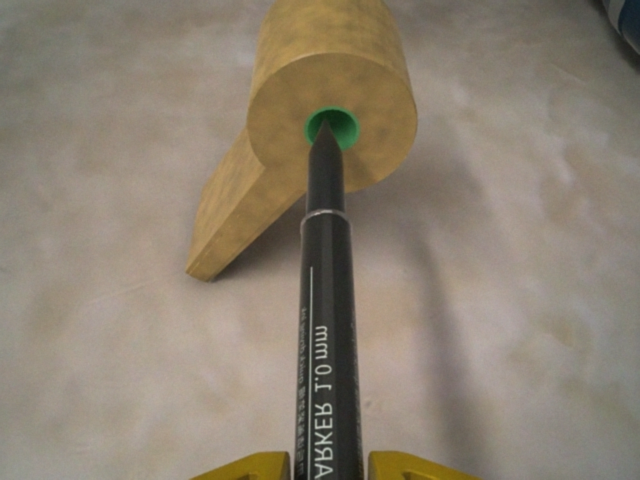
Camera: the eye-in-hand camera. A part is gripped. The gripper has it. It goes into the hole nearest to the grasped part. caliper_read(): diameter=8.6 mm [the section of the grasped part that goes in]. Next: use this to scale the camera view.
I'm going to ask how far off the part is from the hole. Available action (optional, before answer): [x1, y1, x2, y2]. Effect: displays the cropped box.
[230, 10, 420, 200]
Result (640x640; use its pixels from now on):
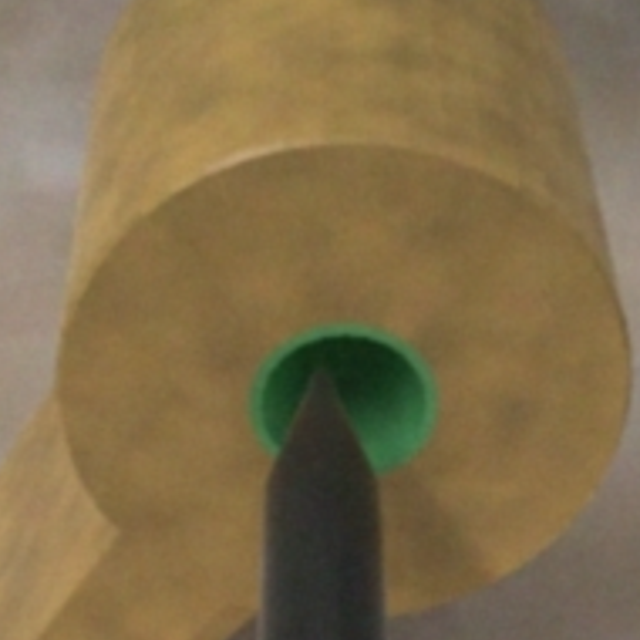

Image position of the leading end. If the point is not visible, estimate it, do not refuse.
(320, 367)

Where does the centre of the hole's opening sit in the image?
(343, 406)

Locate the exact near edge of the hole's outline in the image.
(341, 334)

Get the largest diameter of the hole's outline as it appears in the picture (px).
166 px

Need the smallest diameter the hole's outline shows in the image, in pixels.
138 px

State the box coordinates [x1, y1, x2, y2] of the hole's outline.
[260, 334, 426, 473]

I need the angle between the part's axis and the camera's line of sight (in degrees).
34°

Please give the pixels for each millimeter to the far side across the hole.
10.4

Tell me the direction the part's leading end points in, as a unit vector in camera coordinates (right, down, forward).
[0.00, -0.71, 0.70]

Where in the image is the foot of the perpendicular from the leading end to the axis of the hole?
(344, 426)

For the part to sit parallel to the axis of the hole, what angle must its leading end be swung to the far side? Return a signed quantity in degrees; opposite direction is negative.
0

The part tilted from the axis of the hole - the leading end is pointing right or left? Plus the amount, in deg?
right, 1°

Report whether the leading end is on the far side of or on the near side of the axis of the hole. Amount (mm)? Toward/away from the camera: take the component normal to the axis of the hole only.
near side, 5.6 mm

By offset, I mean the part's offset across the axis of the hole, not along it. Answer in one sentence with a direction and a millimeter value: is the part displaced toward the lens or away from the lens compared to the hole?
It is displaced 5.6 mm toward the lens.

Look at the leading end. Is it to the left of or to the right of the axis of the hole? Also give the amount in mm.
left, 1.7 mm

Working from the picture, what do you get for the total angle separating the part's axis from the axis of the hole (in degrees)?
1°

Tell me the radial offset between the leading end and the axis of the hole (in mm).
5.8 mm
